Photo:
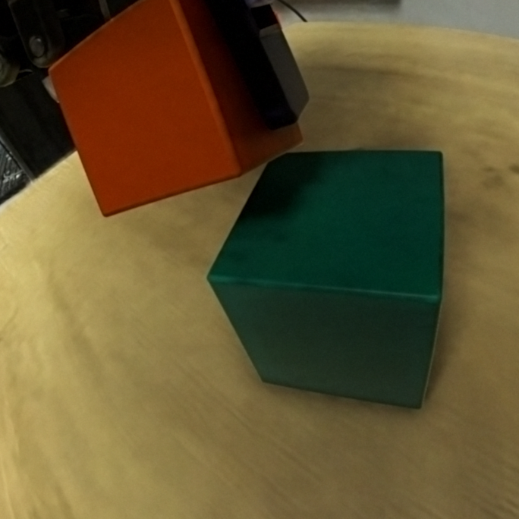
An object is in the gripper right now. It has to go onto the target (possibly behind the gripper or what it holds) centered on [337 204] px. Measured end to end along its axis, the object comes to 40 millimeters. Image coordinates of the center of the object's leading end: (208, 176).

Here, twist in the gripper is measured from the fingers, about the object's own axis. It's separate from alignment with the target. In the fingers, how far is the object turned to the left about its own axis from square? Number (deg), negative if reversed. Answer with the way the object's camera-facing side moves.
0

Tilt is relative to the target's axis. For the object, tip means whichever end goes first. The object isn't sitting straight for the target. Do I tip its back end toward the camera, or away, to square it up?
Toward

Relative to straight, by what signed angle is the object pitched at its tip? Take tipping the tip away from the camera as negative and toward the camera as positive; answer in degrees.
+25°

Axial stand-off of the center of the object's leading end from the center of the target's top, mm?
10.9 mm

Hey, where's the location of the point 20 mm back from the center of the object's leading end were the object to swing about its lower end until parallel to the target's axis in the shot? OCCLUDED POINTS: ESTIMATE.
(176, 105)

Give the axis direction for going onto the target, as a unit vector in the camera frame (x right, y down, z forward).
[0.33, 0.64, 0.69]

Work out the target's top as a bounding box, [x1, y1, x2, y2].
[202, 148, 443, 300]

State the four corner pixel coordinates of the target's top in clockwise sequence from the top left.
(270, 151), (443, 148), (443, 300), (202, 278)

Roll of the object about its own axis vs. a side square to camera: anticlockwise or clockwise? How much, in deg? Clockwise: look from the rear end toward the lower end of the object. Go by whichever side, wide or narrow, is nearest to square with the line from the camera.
34° clockwise

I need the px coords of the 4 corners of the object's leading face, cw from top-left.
(102, 219), (189, 176), (306, 142), (241, 177)

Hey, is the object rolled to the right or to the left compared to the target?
right

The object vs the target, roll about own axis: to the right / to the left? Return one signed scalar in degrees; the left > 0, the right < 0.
-2

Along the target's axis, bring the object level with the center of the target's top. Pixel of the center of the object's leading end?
(223, 210)

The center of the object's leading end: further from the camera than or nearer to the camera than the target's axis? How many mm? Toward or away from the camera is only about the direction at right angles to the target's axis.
11.8 mm further

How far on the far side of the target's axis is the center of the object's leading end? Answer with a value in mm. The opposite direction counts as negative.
+11.8

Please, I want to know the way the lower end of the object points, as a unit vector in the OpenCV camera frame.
[0.33, 0.88, 0.34]

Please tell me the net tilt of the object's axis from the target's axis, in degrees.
25
